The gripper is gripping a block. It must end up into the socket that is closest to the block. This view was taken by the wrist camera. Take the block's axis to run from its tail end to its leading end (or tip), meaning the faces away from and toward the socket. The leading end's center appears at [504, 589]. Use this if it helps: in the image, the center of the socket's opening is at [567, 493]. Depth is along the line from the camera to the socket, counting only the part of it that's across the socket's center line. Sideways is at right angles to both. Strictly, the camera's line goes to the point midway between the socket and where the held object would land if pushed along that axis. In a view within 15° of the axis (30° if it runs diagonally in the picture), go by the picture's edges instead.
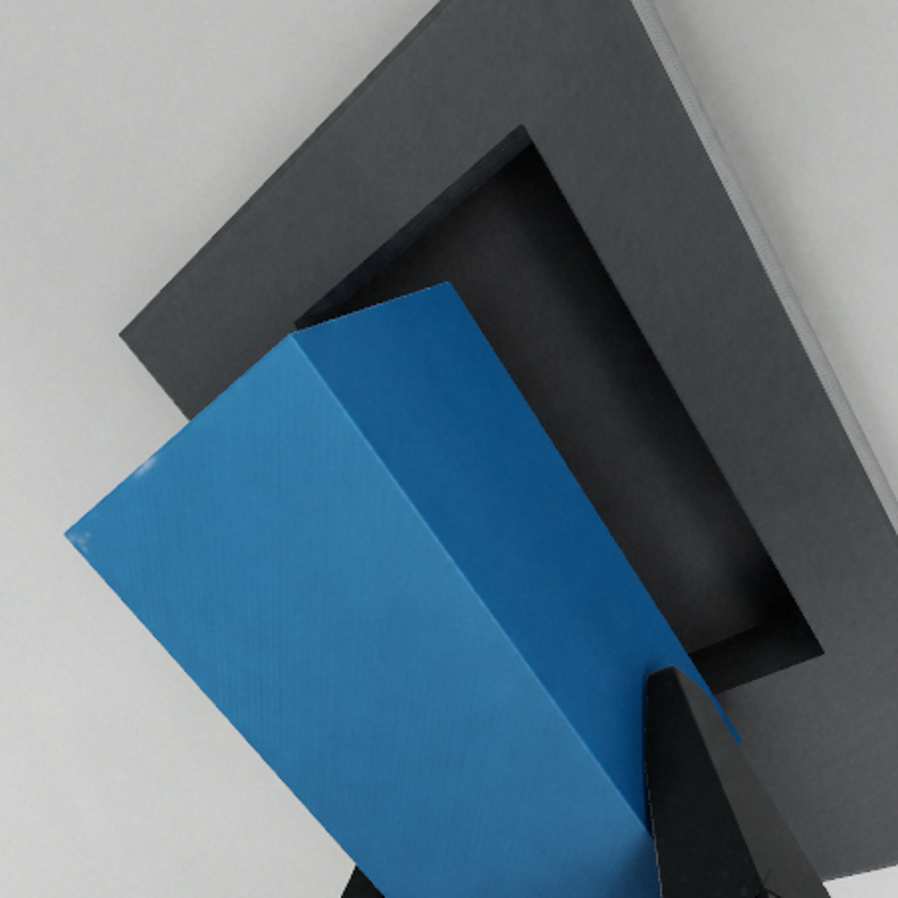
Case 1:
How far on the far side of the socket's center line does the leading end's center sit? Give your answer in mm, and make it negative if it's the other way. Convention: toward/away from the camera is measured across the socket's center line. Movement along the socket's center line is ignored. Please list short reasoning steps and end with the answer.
Leading end at [504, 589], socket at [567, 493]
Gap along the axis ≈ 2.8 mm
Pushed straight in, it lands at [509, 581]
Its miss has a component of 104.9 px farther from the camera
Scale that way ≈ 5.73 px/mm
Offset = 104.9 / 5.73 = 18.3 mm
So: 18.3
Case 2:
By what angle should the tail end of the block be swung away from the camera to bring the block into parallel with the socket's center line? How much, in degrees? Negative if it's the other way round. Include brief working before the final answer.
If it were straight, the block would be seen about 34° from end-on
It's seen about 32° from end-on
Its tail end leans 34 - 32 = 2° closer to the camera, so its leading end points farther from the camera
So: 2
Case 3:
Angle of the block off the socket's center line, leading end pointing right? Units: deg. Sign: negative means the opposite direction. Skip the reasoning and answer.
2
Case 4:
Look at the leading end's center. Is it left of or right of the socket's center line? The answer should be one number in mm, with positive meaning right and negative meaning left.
-0.9
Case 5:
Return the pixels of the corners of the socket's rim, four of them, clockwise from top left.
[292, 323], [522, 122], [825, 653], [597, 738]
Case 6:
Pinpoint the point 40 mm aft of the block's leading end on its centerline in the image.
[402, 743]
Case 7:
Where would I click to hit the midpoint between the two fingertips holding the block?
[550, 741]
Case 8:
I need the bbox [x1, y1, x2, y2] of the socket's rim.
[292, 122, 825, 738]
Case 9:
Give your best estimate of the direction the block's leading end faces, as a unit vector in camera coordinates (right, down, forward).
[0.26, -0.50, 0.83]
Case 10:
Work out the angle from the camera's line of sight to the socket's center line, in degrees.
25 degrees
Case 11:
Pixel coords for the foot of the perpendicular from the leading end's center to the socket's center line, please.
[563, 500]
